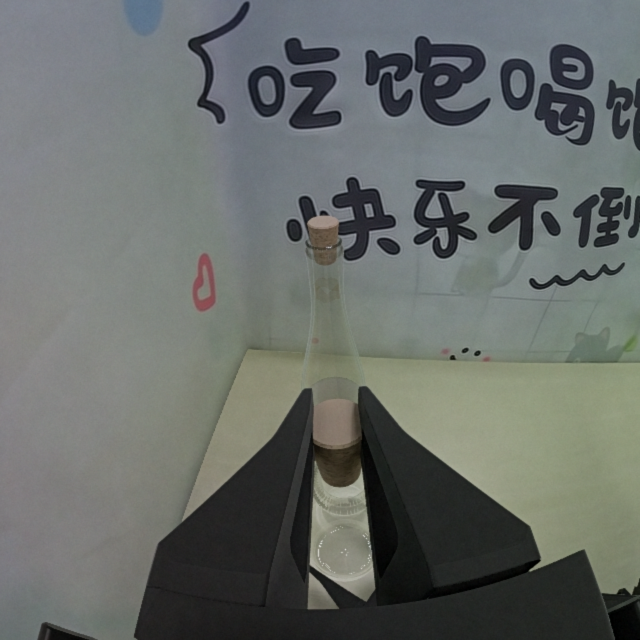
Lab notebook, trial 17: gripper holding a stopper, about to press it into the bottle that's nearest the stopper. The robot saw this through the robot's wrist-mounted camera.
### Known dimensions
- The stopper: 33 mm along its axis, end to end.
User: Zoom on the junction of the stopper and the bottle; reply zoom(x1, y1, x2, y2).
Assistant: zoom(280, 380, 430, 530)
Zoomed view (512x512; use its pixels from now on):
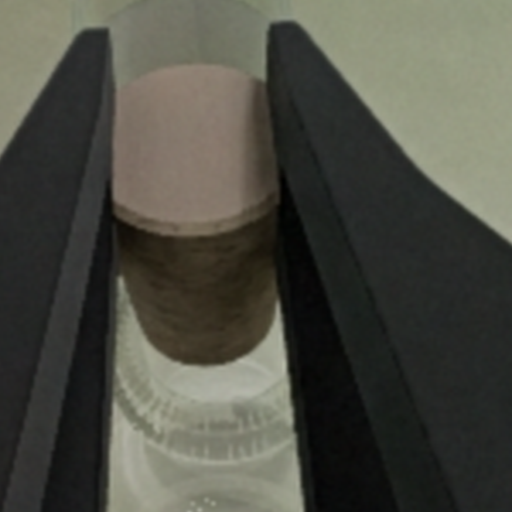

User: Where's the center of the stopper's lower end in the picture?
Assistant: (207, 311)

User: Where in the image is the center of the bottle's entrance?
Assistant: (220, 322)

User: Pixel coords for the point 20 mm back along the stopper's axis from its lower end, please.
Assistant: (199, 217)

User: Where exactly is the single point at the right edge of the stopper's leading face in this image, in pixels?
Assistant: (276, 307)

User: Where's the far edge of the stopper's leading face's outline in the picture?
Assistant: (205, 256)

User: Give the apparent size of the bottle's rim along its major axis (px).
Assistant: 176

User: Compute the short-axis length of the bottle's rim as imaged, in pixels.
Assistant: 158

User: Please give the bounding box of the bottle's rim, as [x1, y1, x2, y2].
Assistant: [133, 244, 308, 404]

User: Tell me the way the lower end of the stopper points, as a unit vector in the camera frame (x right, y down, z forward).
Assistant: [0.09, 0.85, 0.52]

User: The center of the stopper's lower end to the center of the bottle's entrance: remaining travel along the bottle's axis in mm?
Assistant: 4.6 mm

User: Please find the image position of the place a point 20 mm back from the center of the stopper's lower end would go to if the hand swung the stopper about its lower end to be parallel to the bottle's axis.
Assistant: (204, 245)

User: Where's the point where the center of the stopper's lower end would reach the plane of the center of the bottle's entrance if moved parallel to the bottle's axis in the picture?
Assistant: (207, 324)

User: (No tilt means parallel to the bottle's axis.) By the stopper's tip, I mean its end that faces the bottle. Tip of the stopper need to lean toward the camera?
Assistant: No

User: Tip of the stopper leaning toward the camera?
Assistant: Yes

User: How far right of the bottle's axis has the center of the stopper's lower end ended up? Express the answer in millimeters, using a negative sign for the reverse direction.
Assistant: -1.6
